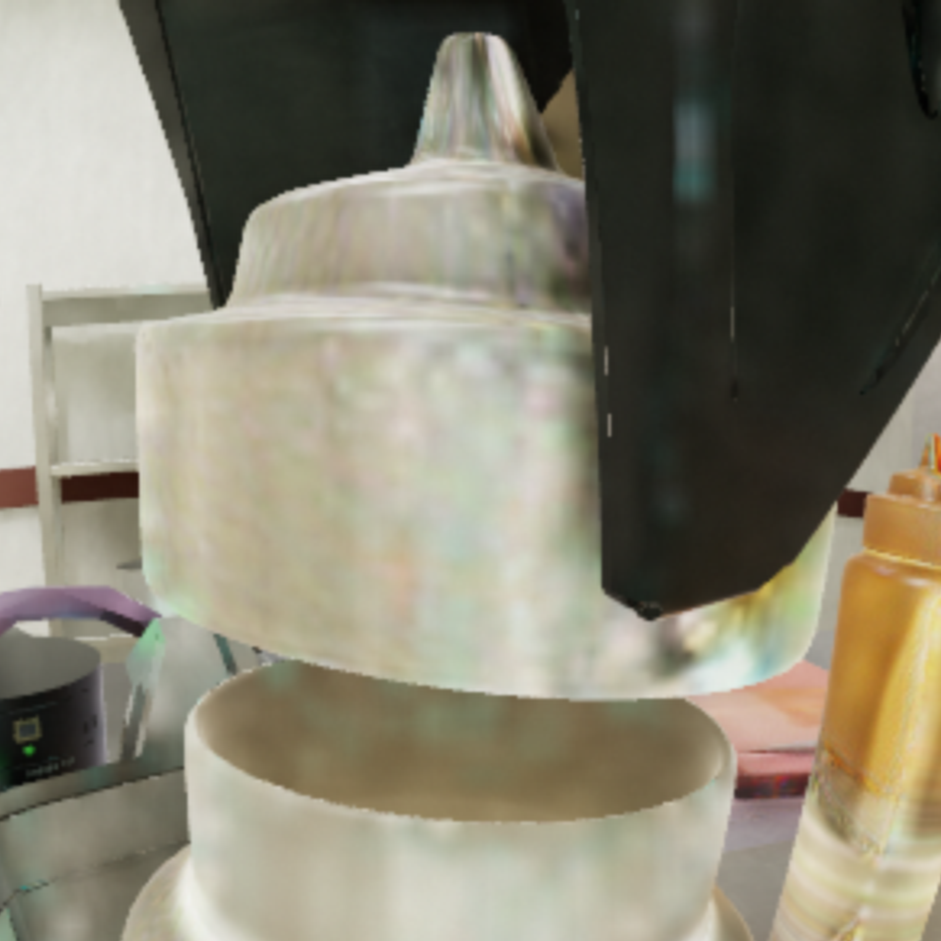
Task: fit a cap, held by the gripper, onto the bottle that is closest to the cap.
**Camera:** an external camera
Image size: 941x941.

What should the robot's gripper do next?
Tilt the cap's rear end 3 degrees left and 7 degrees away from the camera, pivoting on its bottom. Shift the cap 1.2 mm left and 2.0 mm away from the camera. Then push it straight on.

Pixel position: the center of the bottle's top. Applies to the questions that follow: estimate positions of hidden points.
(462, 708)

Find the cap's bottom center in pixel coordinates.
(481, 564)

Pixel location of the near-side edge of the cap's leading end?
(476, 698)

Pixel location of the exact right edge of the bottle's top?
(729, 728)

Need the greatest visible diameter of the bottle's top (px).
552 px

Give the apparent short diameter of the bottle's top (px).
180 px

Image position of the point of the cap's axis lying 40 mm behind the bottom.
(493, 111)

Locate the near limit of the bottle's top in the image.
(451, 828)

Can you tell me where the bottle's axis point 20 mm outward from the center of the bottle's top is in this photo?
(469, 496)

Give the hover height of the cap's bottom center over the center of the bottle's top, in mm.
14.2 mm
